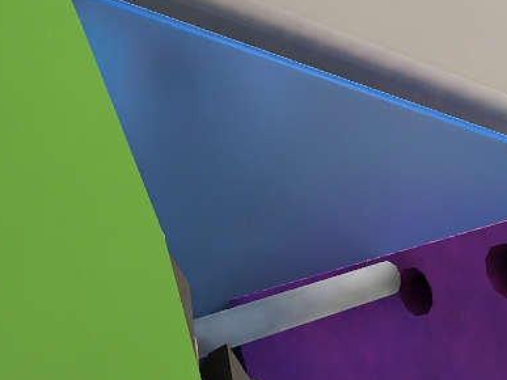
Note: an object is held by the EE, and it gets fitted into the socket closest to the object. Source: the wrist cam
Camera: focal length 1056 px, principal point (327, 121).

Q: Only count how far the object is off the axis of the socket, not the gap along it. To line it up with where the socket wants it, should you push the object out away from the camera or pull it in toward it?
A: Pull in
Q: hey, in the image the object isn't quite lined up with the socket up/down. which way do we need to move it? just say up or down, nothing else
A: down
